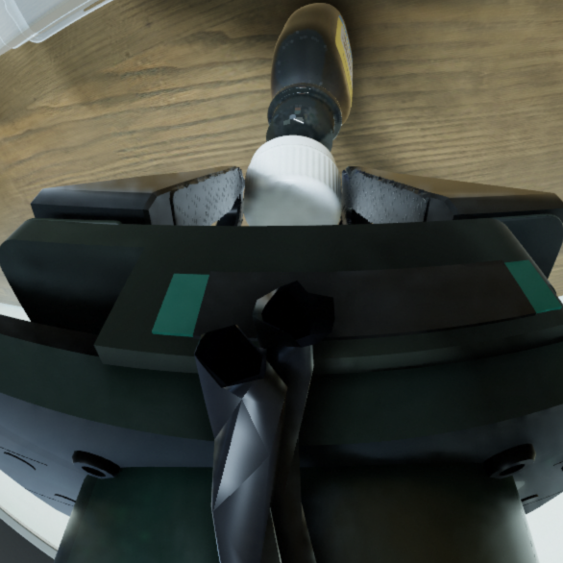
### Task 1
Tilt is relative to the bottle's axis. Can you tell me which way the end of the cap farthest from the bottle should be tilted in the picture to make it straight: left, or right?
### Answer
Left

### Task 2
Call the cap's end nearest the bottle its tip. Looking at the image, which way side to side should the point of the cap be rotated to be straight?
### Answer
Right

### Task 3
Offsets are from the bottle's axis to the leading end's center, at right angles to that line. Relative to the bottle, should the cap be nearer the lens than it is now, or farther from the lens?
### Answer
Nearer

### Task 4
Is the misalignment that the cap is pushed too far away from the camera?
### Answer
Yes
